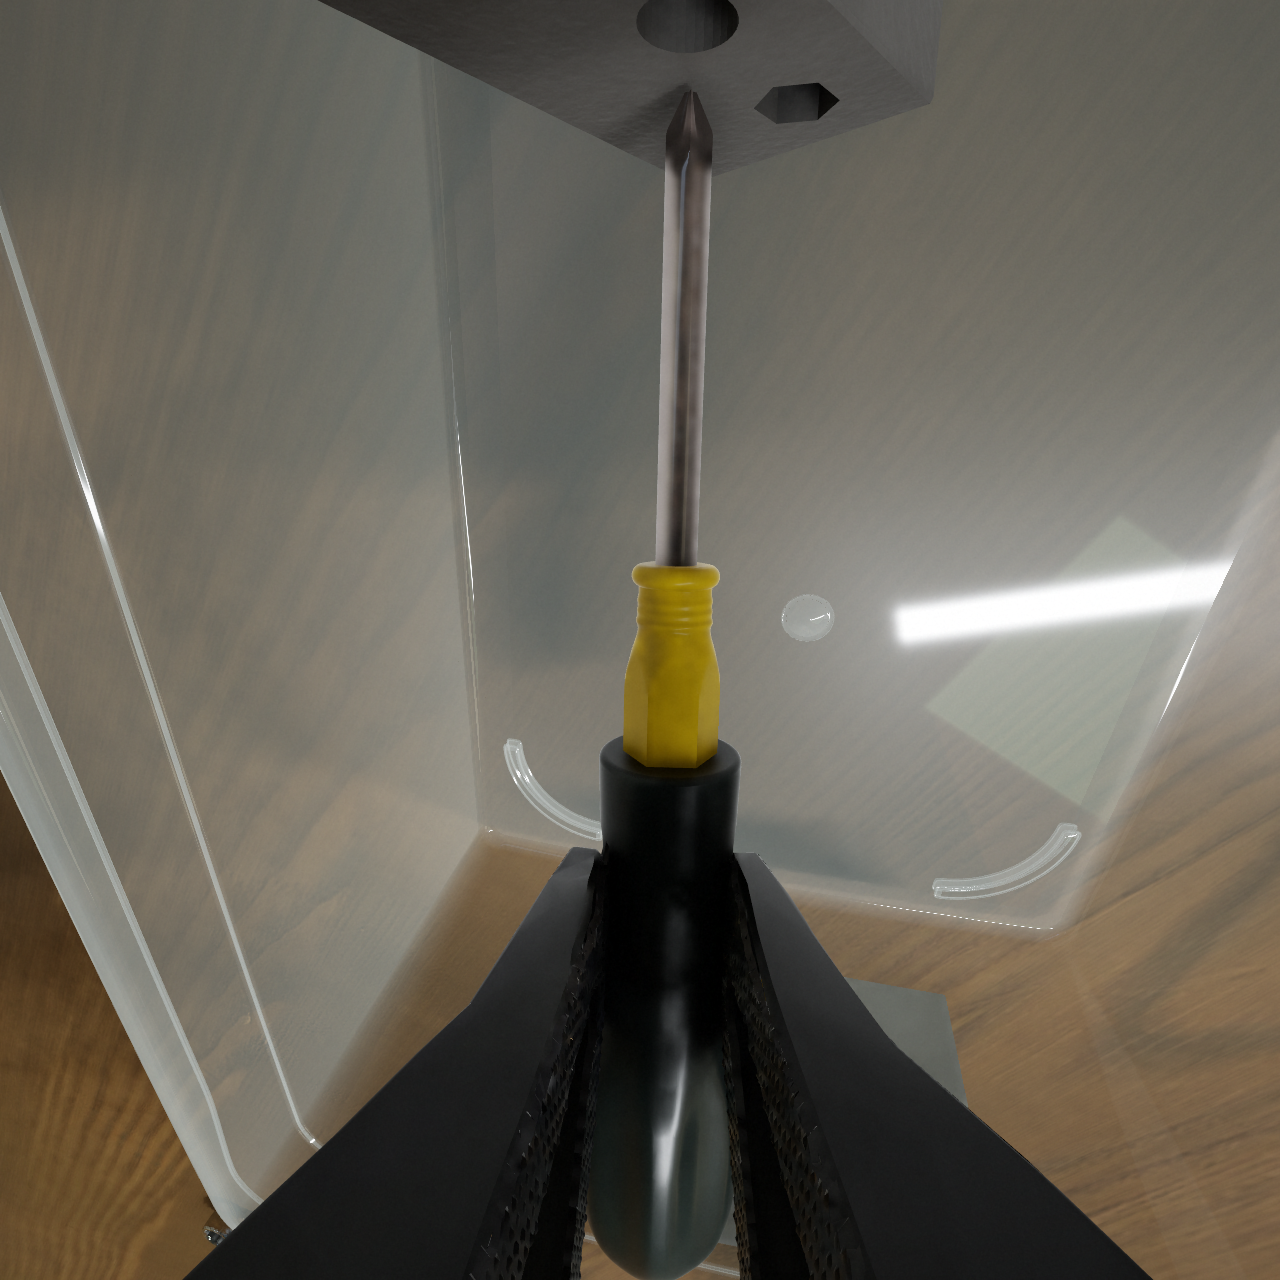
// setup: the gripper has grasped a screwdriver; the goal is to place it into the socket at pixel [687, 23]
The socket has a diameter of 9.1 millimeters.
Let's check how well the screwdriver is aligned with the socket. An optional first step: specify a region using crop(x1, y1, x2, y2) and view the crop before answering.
crop(440, 0, 1000, 560)
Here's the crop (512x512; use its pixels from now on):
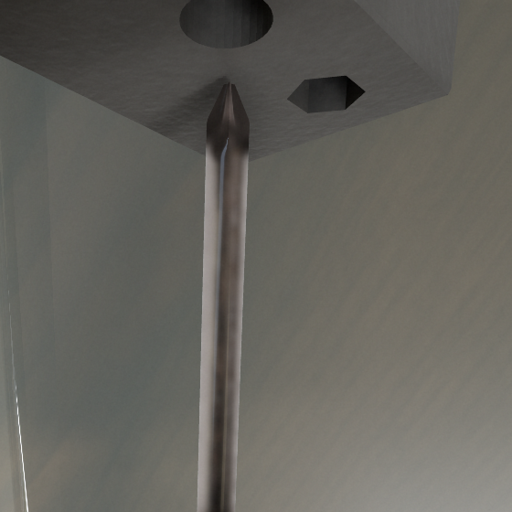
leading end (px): [229, 84]
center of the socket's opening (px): [226, 21]
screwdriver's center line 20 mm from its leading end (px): [223, 277]
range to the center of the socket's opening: 8.3 cm
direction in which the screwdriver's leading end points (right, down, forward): [0.02, -0.98, -0.21]
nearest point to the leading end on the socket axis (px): [225, 35]
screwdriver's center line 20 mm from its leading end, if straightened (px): [223, 278]

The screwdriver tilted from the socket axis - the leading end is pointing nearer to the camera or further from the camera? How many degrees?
1 degree further

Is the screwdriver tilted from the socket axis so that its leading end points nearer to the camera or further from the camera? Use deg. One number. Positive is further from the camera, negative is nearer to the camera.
1

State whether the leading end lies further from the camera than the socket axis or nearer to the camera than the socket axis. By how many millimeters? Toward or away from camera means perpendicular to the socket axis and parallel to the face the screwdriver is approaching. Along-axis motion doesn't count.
9.0 mm further
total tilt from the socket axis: 1 degree
